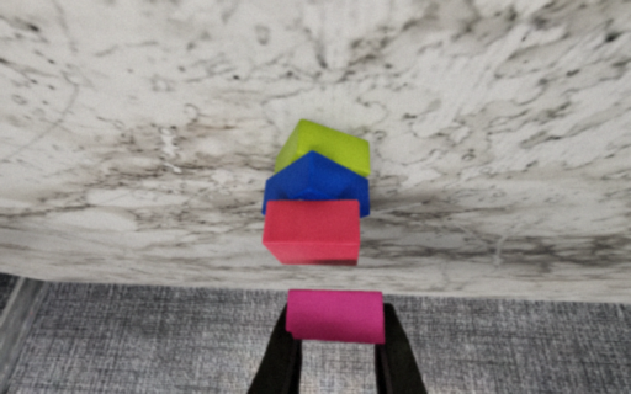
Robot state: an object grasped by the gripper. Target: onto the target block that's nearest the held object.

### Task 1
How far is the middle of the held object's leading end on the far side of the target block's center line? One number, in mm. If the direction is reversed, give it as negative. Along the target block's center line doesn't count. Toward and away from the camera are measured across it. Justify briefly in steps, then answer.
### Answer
Leading end at (339, 293), target block at (314, 256)
Gap along the axis ≈ 10.7 mm
Pushed straight on, it lands at (339, 263)
Its miss has a component of 5.6 px farther from the camera
Scale that way ≈ 0.64 px/mm
Offset = 5.6 / 0.64 = 8.8 mm
Answer: 8.8

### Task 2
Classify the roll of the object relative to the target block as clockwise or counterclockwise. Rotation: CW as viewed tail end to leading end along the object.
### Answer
counterclockwise

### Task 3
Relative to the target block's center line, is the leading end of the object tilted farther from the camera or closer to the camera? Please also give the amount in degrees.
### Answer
closer, 4°

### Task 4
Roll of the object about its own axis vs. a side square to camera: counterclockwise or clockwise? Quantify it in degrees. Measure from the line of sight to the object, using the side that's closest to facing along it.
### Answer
counterclockwise, 7°

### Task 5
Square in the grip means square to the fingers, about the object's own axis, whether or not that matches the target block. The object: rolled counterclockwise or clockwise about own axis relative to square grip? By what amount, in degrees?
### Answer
counterclockwise, 6°

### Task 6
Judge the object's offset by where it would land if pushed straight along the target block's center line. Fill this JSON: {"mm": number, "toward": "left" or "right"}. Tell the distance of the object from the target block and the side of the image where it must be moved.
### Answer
{"mm": 9.2, "toward": "left"}

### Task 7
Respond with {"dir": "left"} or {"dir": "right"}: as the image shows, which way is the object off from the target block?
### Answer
{"dir": "right"}

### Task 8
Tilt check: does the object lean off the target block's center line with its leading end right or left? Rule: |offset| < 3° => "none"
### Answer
none
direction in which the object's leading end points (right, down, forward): [0.04, -0.93, 0.37]
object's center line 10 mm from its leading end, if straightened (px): (339, 323)
